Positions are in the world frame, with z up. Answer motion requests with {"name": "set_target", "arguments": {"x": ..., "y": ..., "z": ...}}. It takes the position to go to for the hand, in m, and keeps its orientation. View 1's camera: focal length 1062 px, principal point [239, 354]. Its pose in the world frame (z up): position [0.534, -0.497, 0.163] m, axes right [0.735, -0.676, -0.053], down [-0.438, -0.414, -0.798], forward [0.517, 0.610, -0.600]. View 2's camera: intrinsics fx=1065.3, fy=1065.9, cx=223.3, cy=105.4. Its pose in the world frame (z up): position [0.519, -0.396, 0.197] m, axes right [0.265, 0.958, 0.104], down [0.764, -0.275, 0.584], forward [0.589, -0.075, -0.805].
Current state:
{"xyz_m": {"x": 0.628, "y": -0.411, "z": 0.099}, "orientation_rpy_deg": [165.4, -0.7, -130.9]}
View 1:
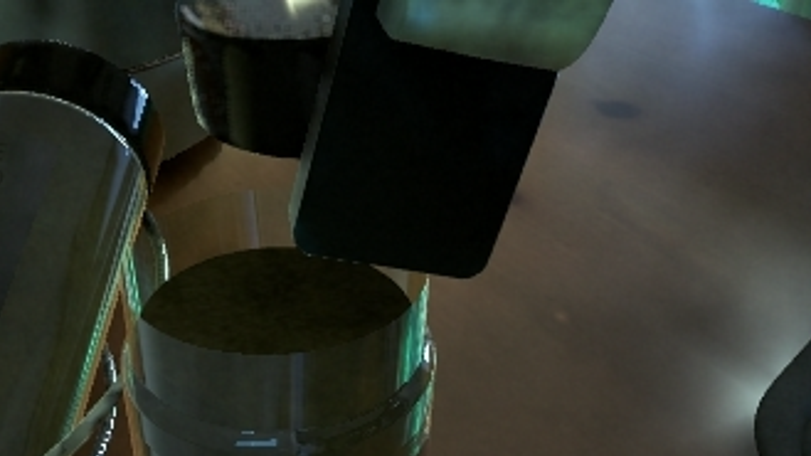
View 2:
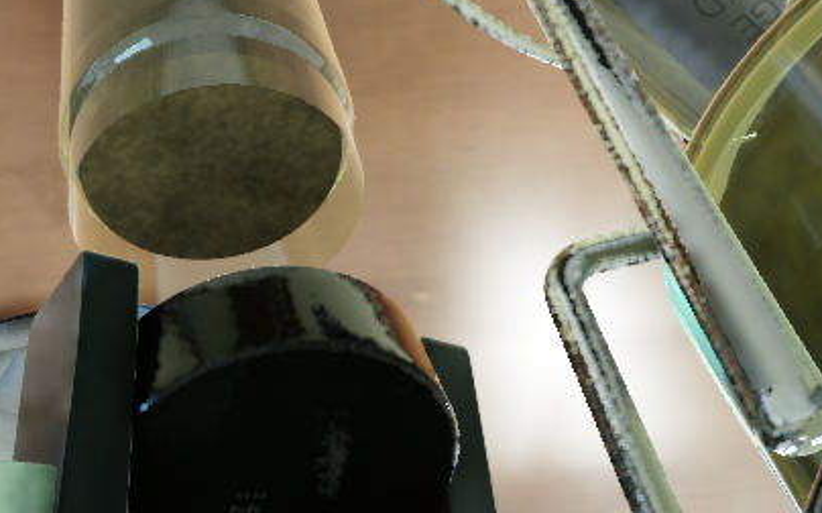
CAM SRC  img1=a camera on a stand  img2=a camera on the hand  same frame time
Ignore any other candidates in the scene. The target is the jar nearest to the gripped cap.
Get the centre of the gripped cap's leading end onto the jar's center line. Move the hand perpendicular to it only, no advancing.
{"name": "set_target", "arguments": {"x": 0.612, "y": -0.410, "z": 0.099}}
